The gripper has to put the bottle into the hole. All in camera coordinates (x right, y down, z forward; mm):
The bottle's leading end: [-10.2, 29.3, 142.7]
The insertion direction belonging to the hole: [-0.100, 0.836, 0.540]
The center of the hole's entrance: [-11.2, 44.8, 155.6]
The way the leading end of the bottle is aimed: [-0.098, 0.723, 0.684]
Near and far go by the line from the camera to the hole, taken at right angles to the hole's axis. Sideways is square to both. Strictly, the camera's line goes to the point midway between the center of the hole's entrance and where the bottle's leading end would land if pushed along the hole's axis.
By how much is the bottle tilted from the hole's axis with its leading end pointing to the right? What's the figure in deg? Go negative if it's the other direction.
0

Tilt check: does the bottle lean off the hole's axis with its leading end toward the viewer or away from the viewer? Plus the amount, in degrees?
Away, 11°

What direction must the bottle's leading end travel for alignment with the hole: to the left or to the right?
Right

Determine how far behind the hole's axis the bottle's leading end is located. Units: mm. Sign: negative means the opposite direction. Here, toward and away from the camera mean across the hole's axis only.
-2.3
